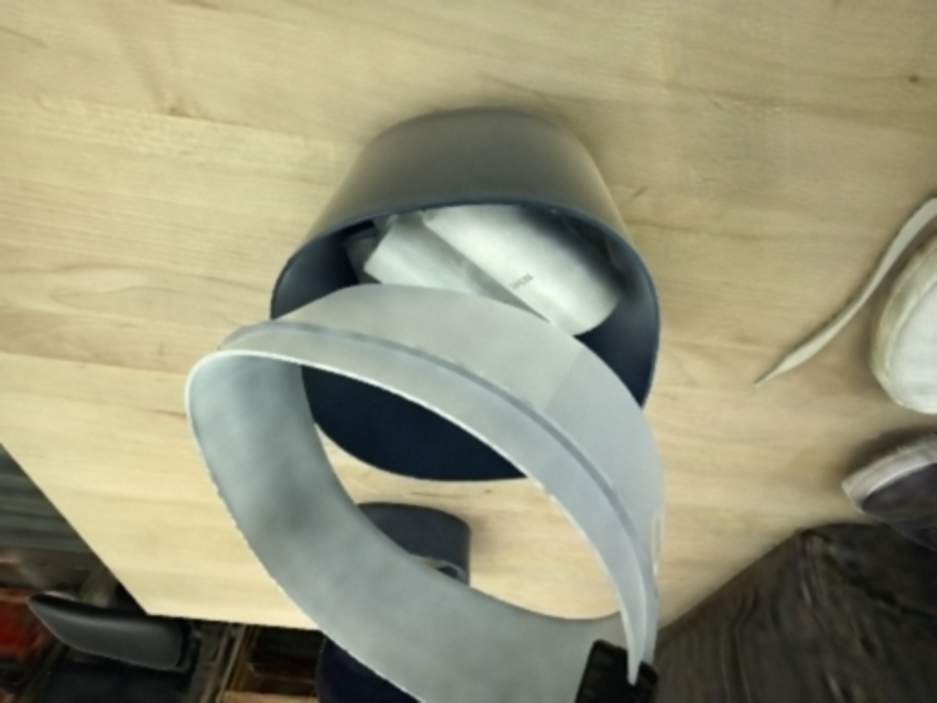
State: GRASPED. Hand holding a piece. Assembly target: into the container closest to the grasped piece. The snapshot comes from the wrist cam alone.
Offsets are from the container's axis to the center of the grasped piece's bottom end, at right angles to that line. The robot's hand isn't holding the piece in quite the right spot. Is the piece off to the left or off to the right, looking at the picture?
It's off to the left.
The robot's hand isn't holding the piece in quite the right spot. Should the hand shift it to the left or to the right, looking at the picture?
It should shift it to the right.
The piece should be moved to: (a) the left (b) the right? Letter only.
b
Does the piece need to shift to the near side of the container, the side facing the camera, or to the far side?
near
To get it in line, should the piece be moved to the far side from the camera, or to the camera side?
To the camera side, 8.5 mm.
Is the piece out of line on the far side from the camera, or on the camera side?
On the far side from the camera, 8.5 mm.
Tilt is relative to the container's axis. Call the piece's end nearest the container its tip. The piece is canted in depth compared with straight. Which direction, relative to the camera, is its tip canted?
Away from the camera
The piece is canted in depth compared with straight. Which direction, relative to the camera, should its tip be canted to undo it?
Toward the camera
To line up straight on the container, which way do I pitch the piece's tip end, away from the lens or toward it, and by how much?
Toward the lens, 7°
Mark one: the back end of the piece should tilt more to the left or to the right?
right
